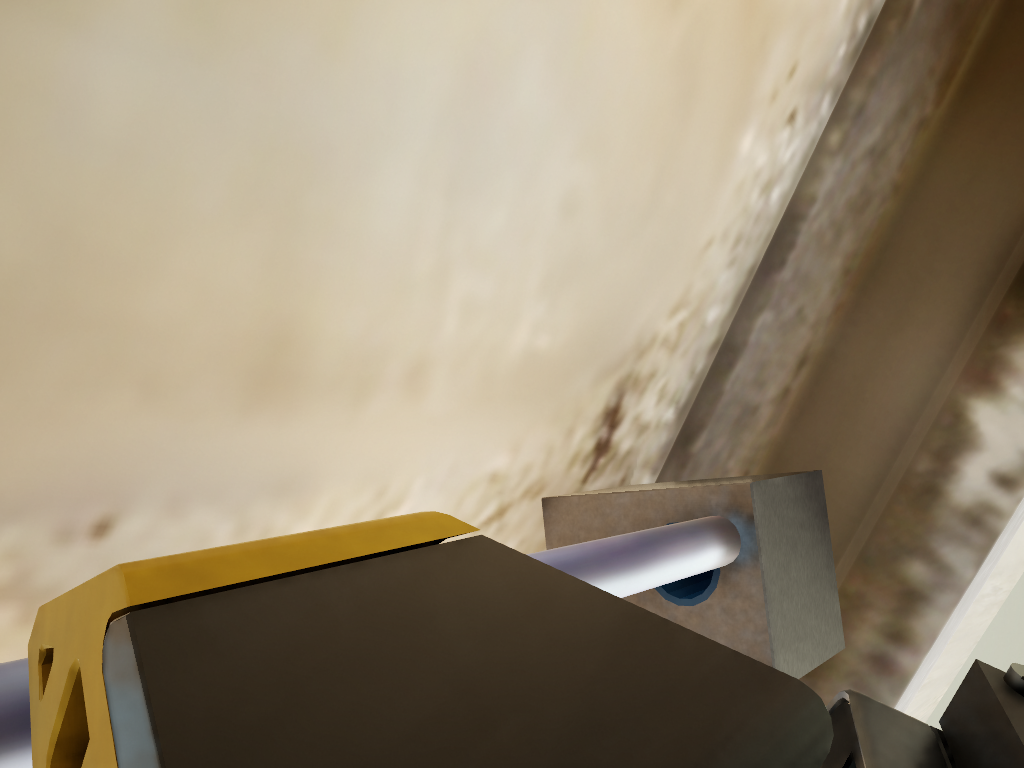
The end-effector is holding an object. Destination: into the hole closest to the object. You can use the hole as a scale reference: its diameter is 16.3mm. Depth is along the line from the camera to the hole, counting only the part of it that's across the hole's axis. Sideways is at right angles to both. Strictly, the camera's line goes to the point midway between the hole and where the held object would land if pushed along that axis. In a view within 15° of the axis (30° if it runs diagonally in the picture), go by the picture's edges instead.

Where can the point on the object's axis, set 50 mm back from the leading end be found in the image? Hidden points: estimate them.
(595,572)

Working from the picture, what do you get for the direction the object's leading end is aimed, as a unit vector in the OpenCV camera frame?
[0.63, 0.02, 0.78]

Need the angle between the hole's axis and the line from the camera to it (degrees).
29°

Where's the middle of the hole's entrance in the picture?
(681,563)

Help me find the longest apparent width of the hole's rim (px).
72 px

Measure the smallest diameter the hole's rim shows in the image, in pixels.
60 px

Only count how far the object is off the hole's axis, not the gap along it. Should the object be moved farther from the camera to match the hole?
Yes

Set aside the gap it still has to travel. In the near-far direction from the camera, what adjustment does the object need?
Move it farther from the camera.

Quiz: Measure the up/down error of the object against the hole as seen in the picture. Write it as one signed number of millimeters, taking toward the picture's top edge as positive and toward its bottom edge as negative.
+2.7 mm

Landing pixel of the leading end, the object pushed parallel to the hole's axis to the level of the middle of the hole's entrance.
(723,538)

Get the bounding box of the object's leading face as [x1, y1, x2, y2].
[695, 515, 740, 565]

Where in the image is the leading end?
(717,540)
